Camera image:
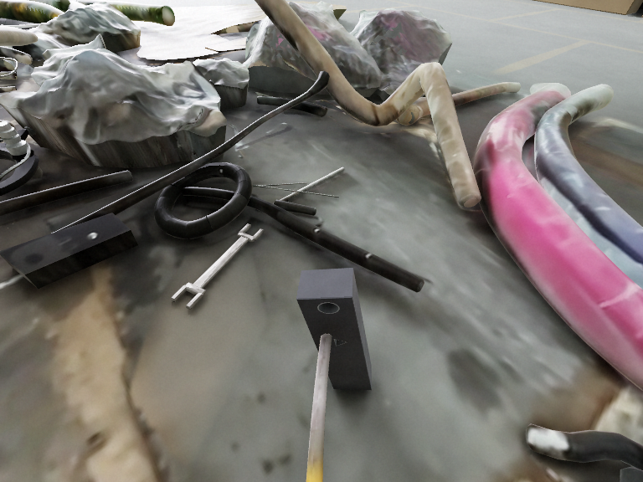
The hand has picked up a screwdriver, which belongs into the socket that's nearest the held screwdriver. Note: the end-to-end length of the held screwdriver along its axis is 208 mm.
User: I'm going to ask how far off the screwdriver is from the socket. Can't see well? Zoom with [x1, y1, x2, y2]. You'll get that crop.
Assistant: [270, 280, 390, 400]
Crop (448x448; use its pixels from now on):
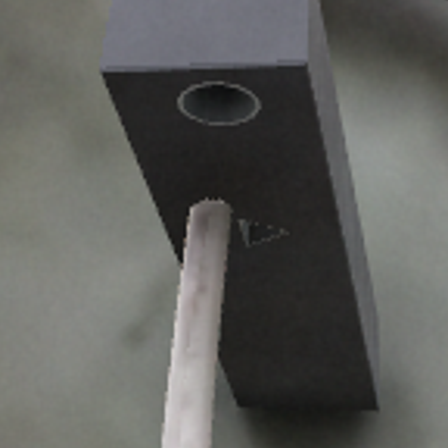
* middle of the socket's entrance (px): [218, 104]
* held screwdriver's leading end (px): [211, 203]
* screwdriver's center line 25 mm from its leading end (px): [190, 426]
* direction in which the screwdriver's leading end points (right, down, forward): [0.10, -0.73, 0.68]
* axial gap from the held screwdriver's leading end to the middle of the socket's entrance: 7.5 mm
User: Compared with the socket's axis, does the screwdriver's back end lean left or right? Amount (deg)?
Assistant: 0°
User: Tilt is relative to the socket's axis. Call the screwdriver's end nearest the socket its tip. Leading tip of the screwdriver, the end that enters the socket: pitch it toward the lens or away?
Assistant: Away
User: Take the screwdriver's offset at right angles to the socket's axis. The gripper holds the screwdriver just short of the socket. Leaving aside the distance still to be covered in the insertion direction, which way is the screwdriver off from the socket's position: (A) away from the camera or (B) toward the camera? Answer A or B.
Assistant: A
